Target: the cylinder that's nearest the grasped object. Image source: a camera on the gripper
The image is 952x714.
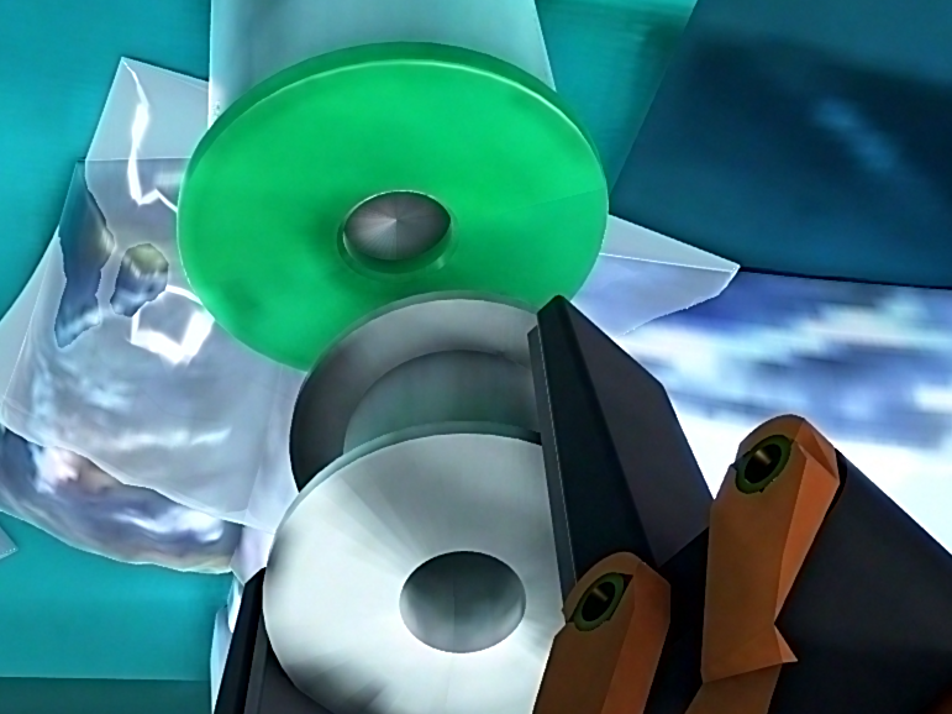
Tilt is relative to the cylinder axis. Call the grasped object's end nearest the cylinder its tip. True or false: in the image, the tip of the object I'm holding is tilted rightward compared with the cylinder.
True

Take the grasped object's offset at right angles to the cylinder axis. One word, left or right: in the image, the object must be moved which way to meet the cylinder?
left

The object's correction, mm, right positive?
-4.3 mm

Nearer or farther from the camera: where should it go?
nearer

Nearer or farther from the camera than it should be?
farther

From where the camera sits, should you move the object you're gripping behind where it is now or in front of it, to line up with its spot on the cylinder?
In front

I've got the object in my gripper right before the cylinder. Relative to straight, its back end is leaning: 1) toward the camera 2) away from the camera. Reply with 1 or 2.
1

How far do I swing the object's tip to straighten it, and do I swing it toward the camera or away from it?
19°, toward the camera
